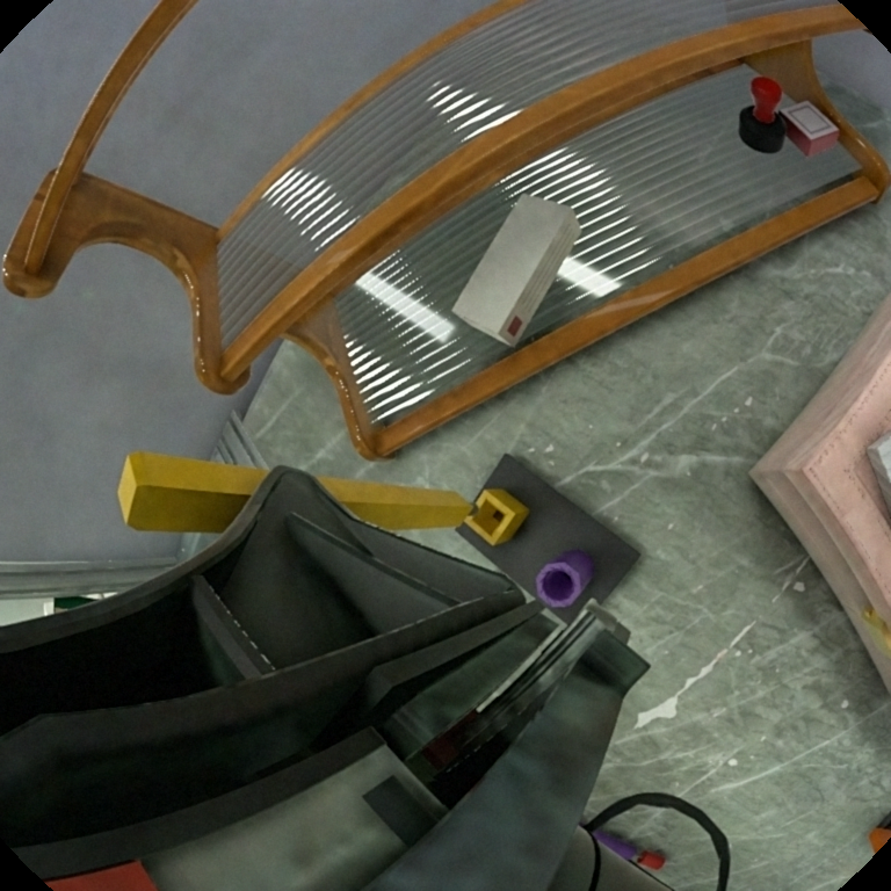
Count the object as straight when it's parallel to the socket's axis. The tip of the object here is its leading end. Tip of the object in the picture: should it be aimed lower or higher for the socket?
higher
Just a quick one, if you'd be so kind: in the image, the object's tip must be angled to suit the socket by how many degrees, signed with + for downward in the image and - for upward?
-4°
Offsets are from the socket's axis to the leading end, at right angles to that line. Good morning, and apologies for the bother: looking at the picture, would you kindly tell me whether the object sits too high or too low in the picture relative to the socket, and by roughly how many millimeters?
Too high, by 7 mm
